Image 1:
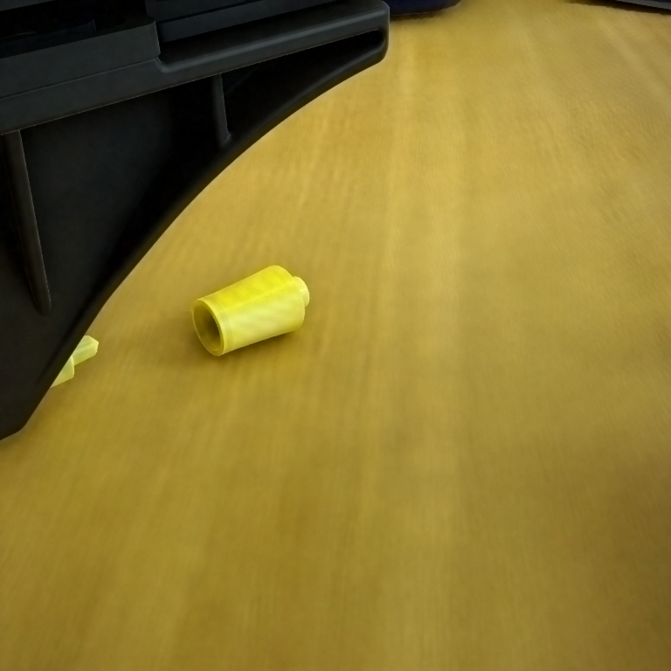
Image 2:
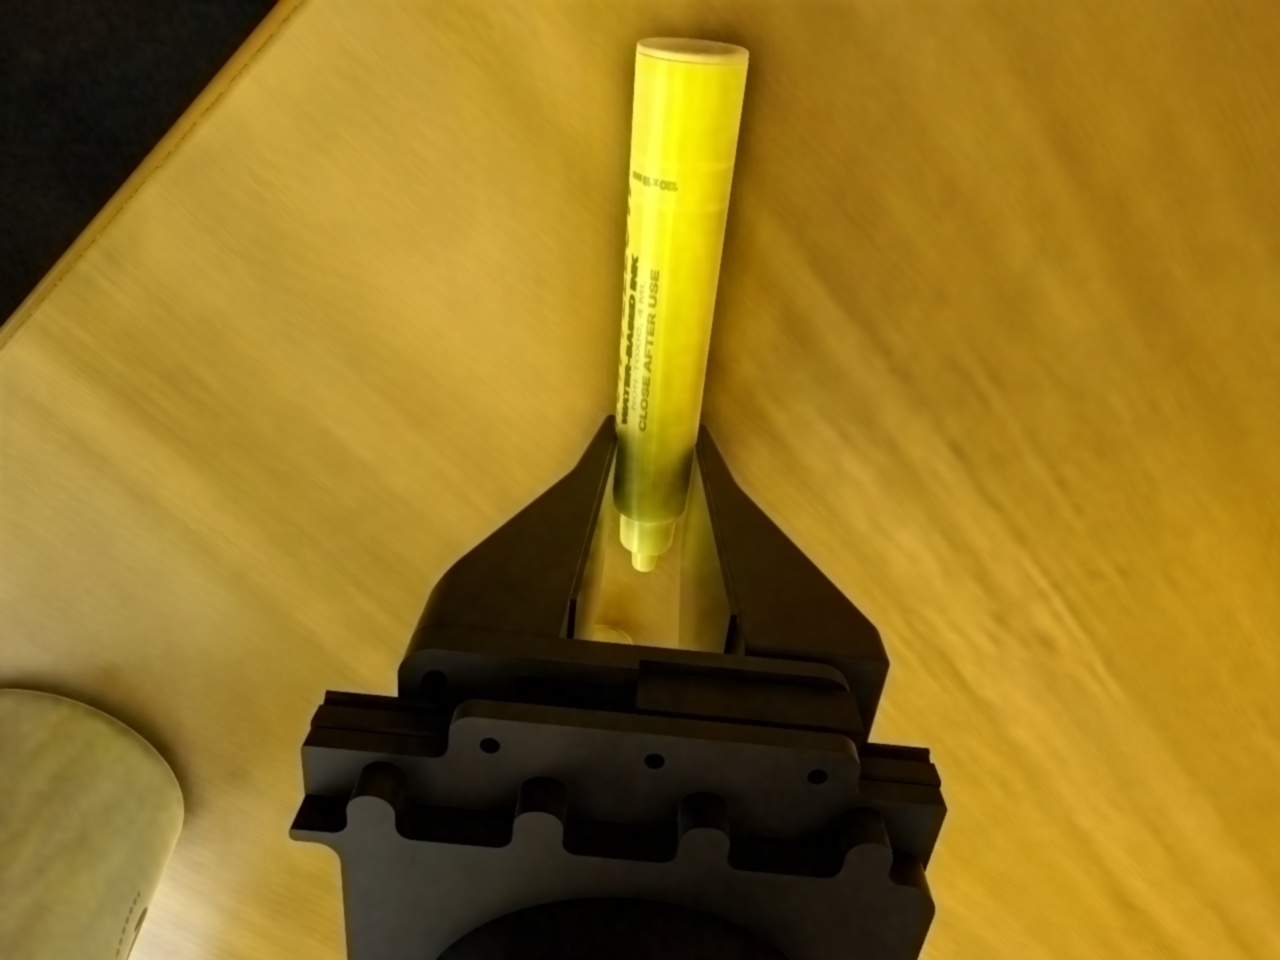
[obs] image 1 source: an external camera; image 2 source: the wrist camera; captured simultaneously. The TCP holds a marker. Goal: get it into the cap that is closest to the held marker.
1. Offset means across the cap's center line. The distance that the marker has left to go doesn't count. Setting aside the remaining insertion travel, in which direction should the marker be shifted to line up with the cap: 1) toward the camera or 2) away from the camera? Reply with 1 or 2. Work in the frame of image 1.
1

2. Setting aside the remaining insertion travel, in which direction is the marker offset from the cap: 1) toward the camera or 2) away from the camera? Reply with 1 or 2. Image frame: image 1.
2

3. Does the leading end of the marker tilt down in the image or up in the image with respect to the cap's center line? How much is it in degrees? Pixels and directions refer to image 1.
0 degrees
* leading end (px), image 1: (98, 342)
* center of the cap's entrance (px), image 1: (207, 328)
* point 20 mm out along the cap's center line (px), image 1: (136, 356)
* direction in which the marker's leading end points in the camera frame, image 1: [0.76, -0.35, 0.56]
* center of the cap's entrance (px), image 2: (602, 645)
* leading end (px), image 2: (643, 571)
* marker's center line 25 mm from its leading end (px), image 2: (651, 479)
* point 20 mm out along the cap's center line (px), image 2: (608, 582)
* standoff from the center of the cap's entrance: 25.7 mm
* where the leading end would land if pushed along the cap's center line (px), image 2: (633, 654)
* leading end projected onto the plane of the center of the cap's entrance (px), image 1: (190, 307)
